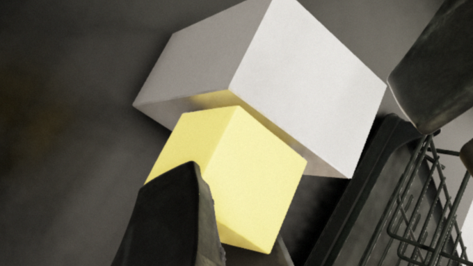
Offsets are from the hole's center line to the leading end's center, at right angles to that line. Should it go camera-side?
No.
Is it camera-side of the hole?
Yes.
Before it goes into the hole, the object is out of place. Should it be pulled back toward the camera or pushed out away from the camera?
Pushed out
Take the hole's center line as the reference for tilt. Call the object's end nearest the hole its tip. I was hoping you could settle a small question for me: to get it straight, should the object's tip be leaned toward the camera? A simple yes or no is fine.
Yes
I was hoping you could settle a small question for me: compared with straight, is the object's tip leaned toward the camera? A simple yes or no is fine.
No
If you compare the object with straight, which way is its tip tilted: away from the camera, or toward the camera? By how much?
Away from the camera, 4 degrees
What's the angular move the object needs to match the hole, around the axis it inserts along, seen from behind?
3 degrees counterclockwise
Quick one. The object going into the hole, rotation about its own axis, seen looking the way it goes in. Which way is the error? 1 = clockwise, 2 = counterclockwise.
1
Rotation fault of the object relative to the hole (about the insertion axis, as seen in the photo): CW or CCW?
CW
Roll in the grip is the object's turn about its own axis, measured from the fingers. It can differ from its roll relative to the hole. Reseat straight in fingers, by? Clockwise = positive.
+10°
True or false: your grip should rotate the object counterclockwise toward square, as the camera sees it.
False
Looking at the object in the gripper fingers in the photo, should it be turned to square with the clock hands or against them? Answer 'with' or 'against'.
with
